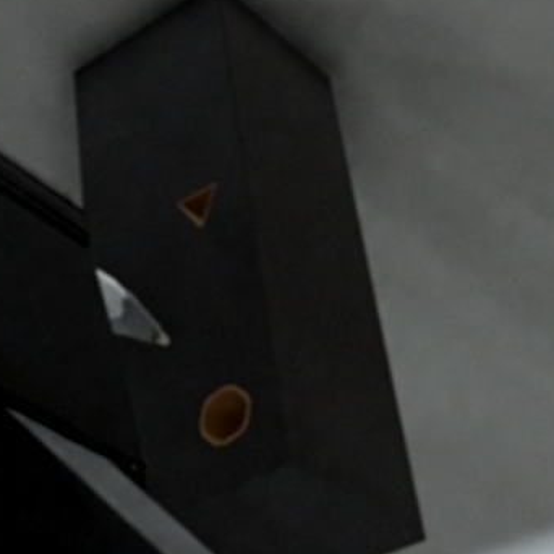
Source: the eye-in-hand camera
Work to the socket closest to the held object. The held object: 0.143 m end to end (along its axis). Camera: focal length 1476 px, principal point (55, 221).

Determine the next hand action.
Move the held object 5.4 mm toward the bottom of the picture and 5.5 mm to the near side. Then slide it straight in.
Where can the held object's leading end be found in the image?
(166, 341)
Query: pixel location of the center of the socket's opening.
(224, 415)
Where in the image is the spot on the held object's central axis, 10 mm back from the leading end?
(126, 316)
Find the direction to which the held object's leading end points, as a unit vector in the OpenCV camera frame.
[0.68, 0.45, 0.59]
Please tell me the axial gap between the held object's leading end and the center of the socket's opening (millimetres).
14.2 mm
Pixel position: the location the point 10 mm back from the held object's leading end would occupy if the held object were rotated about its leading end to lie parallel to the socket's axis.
(126, 317)
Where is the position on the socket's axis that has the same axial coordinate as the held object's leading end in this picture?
(170, 383)
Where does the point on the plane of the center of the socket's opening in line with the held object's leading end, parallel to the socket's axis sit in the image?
(220, 374)
